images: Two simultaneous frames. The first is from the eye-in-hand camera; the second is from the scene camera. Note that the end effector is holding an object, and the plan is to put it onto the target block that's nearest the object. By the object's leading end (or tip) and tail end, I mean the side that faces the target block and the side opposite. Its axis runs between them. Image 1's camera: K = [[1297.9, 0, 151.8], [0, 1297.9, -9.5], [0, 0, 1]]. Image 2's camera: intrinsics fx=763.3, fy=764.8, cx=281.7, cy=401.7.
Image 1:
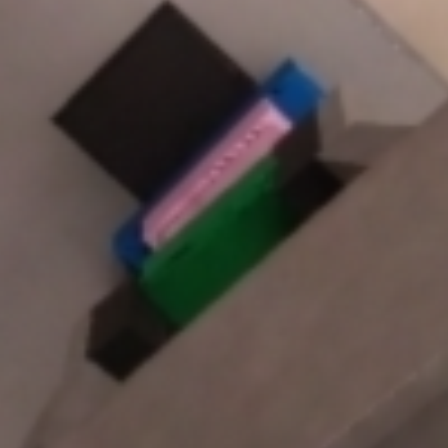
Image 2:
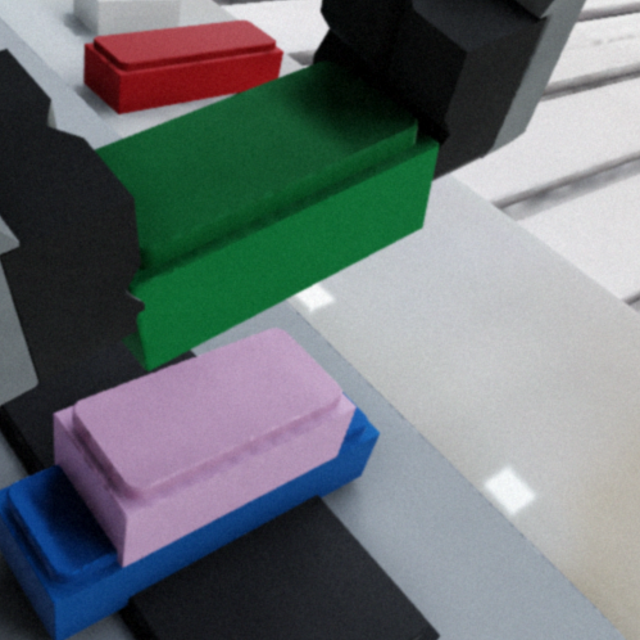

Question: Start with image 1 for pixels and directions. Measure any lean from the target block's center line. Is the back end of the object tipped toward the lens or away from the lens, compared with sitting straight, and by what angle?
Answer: Away from the lens, 5°
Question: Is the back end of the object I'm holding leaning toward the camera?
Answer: No.
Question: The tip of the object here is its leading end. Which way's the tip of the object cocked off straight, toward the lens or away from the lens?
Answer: Toward
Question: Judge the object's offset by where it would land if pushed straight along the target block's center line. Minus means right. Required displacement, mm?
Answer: 1 mm
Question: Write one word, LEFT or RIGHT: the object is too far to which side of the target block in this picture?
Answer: RIGHT
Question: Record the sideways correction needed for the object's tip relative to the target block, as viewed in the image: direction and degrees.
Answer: Left, 11°
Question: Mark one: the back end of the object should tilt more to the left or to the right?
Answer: right
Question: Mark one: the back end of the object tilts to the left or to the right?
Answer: left
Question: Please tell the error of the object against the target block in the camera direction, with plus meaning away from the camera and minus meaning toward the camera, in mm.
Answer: -2 mm
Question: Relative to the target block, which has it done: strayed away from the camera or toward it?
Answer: toward
